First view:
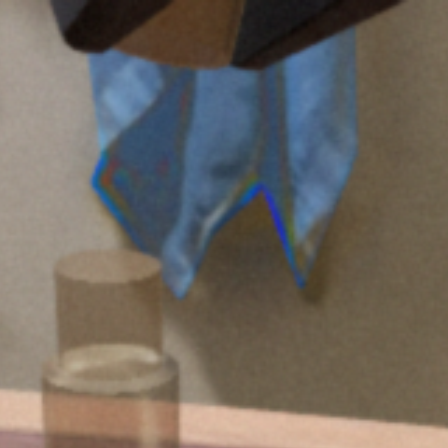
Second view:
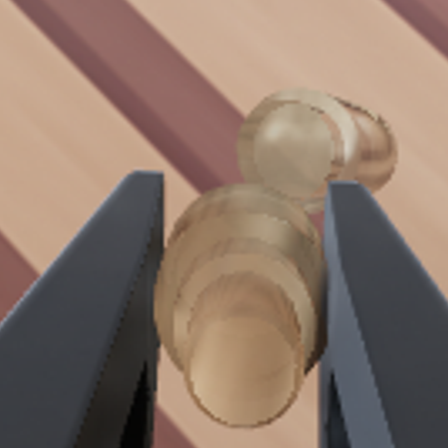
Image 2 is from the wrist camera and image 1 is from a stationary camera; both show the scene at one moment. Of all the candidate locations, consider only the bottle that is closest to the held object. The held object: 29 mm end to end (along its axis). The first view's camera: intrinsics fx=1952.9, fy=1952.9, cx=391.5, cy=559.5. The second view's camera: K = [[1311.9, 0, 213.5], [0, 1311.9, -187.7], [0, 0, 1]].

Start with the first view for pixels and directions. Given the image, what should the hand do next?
Swing the held object's rear end 13° left and 2° to the far side, pivoting on its leading end. Shift the held object 5.0 mm left and 8.3 mm to the far side. Then push it straight on.
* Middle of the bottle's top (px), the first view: (107, 265)
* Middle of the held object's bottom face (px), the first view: (154, 42)
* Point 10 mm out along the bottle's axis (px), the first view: (104, 166)
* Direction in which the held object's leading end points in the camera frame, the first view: [-0.26, 0.86, 0.44]
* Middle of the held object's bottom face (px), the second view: (244, 265)
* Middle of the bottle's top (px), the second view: (284, 150)
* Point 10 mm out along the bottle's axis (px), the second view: (267, 149)
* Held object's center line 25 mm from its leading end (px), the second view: (242, 352)
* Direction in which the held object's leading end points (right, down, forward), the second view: [0.03, 0.11, 0.99]
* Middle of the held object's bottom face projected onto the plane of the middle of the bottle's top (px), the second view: (287, 247)
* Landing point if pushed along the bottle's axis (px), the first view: (160, 292)
